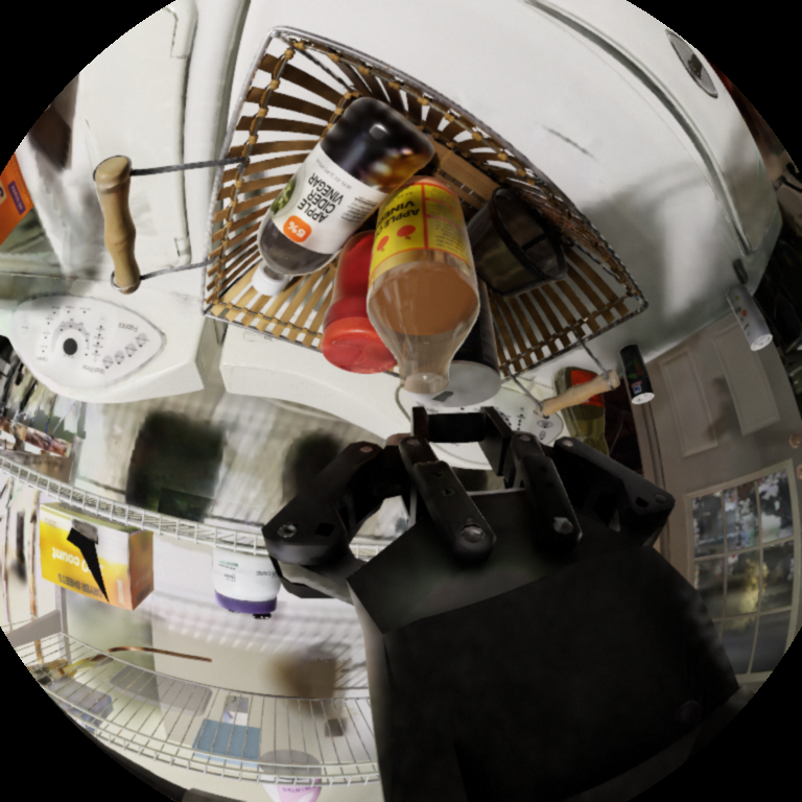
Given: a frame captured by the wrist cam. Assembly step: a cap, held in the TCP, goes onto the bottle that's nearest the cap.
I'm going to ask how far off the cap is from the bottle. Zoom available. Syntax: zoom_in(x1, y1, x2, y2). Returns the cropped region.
zoom_in(360, 320, 560, 520)
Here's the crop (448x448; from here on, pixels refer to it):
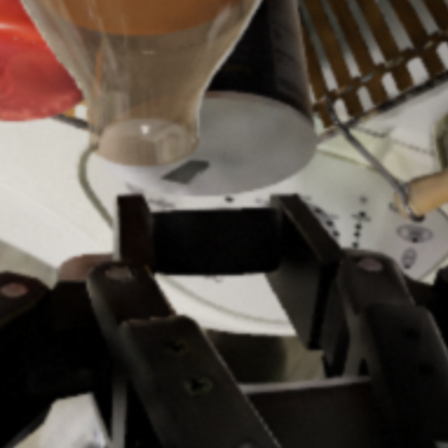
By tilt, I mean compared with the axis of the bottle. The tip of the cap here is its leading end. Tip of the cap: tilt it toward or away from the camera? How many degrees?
Away, 20°
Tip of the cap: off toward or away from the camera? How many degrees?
Toward, 20°
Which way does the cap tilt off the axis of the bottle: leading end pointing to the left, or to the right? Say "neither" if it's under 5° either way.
neither
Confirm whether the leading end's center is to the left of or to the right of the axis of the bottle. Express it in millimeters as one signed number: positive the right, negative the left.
16
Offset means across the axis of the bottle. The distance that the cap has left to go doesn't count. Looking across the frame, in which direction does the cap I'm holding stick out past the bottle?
To the right.
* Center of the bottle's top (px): (144, 143)
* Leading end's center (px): (214, 210)
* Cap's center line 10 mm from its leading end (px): (215, 254)
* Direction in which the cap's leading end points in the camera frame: [-0.02, -1.00, 0.07]
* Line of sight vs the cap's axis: 88°
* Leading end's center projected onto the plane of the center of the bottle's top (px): (212, 146)
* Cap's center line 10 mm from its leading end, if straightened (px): (214, 252)
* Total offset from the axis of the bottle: 16 mm
